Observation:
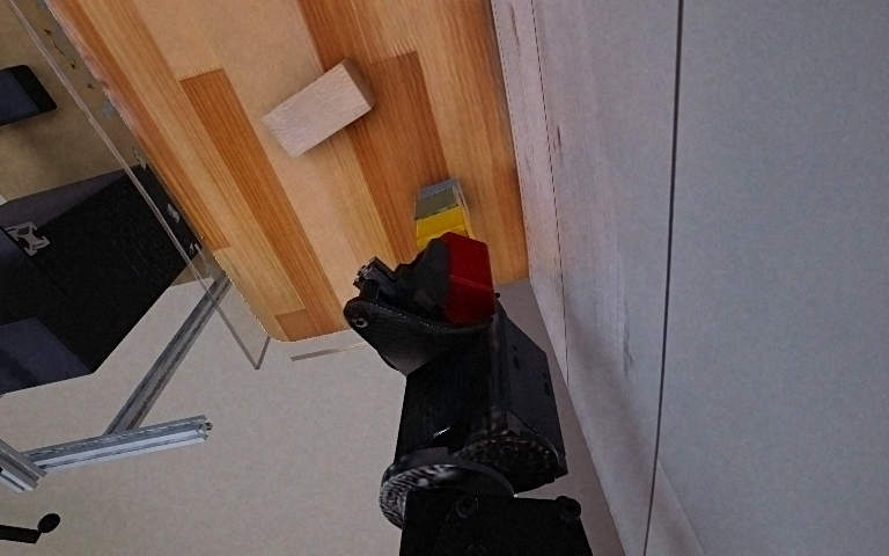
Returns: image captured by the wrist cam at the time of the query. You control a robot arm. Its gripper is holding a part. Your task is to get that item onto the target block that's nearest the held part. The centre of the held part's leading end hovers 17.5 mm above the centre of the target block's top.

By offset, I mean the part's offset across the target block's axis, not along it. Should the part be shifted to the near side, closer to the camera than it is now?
No

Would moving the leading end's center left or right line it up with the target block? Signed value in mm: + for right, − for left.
-2.7

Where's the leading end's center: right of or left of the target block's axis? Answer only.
right

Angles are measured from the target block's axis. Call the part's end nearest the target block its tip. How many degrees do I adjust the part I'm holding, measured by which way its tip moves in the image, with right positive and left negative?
-3°

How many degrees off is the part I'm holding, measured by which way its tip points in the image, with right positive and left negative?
3°
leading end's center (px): [454, 265]
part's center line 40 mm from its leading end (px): [455, 312]
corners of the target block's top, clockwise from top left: [415, 243], [465, 225], [481, 266], [434, 281]
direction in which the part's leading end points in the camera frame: [0.01, -0.57, 0.82]
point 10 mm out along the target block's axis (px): [449, 264]
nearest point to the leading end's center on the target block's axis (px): [450, 271]
